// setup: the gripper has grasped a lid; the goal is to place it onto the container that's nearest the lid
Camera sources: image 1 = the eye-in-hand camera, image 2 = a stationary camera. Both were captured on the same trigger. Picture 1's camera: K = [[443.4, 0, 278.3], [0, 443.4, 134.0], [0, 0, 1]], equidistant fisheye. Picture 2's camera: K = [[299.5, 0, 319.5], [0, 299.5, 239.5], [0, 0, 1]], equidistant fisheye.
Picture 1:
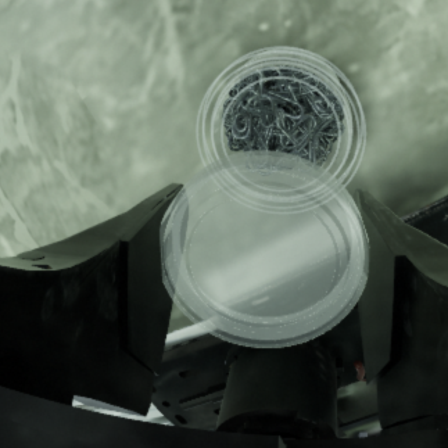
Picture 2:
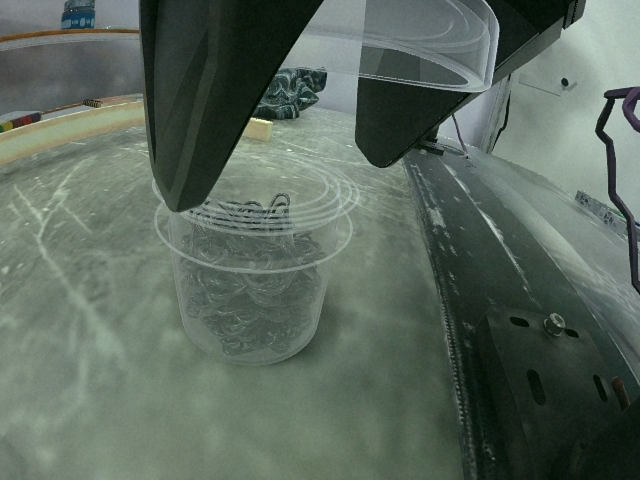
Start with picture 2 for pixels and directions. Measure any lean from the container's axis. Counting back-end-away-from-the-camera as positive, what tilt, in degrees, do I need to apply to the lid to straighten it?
-3.5 degrees

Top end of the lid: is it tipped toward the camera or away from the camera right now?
away

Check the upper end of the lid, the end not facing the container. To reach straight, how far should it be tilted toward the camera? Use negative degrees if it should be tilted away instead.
3.5°

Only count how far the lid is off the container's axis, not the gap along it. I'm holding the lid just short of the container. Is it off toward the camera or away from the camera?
It's off toward the camera.

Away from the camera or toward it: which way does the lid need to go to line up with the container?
away

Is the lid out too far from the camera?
No

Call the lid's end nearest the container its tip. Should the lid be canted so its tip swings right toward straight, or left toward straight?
Left

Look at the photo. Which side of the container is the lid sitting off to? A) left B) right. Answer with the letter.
B

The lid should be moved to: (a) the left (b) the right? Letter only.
a
